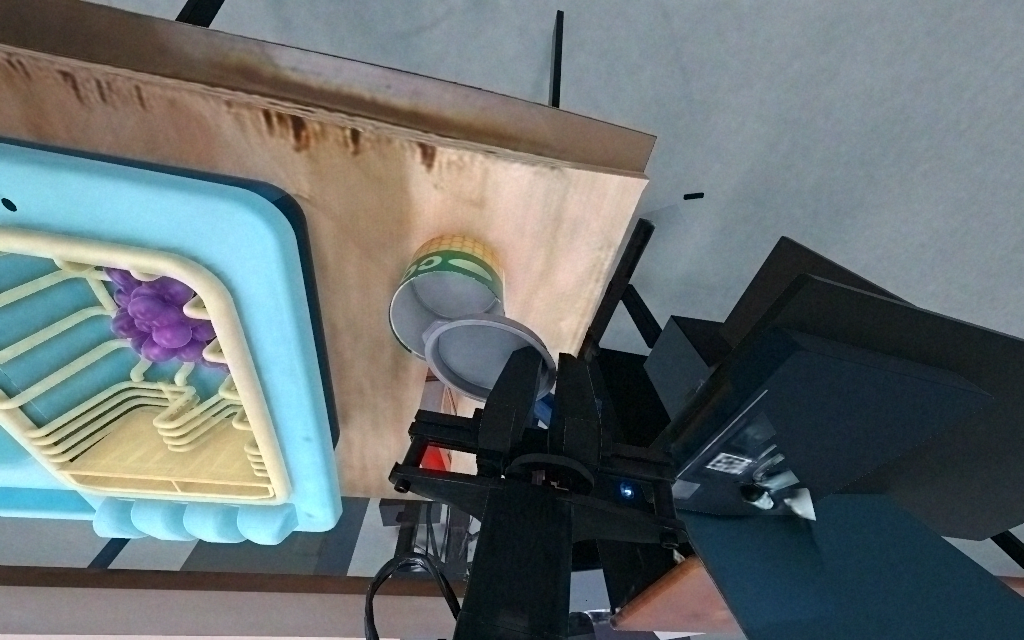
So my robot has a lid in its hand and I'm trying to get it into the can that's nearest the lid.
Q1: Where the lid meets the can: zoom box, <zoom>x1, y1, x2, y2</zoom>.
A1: <zoom>320, 190, 670, 540</zoom>
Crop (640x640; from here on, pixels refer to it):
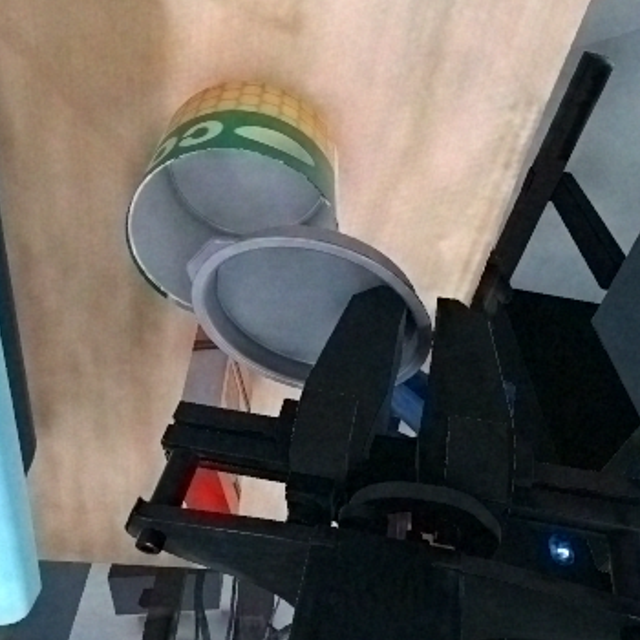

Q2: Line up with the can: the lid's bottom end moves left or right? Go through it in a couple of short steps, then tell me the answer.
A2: Leading end at [317, 301], can at [235, 240]
Gap along the axis ≈ 29.1 mm
Pushed straight in, it lands at [318, 239]
Its miss has a component of 82.4 px right
Scale that way ≈ 3.24 px/mm
Offset = 82.4 / 3.24 = 25.4 mm
=> Left

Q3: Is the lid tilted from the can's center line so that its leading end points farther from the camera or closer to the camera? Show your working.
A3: Leading end at [317, 301]
10 mm back along its center line: [308, 330]
If it were straight, that would be at [316, 326]
The difference has a component of 5.9 px farther from the camera
At about 2.83 px/mm, that's 5.9 / 2.83 = 2.1 mm
Its back end leans asin(2.1 / 10) = 12° that way, so its leading end points closer to the camera
=> Closer

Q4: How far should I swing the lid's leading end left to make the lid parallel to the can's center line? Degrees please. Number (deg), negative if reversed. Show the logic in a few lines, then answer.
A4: Leading end at [317, 301]
10 mm back along its center line: [308, 330]
If it were straight, that would be at [316, 326]
The difference has a component of 7.2 px left
At about 3.83 px/mm, that's 7.2 / 3.83 = 1.9 mm
Its back end leans asin(1.9 / 10) = 11° that way, so its leading end points right
=> 11
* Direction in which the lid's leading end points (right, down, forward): [0.19, -0.70, 0.69]
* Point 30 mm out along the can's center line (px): [222, 304]
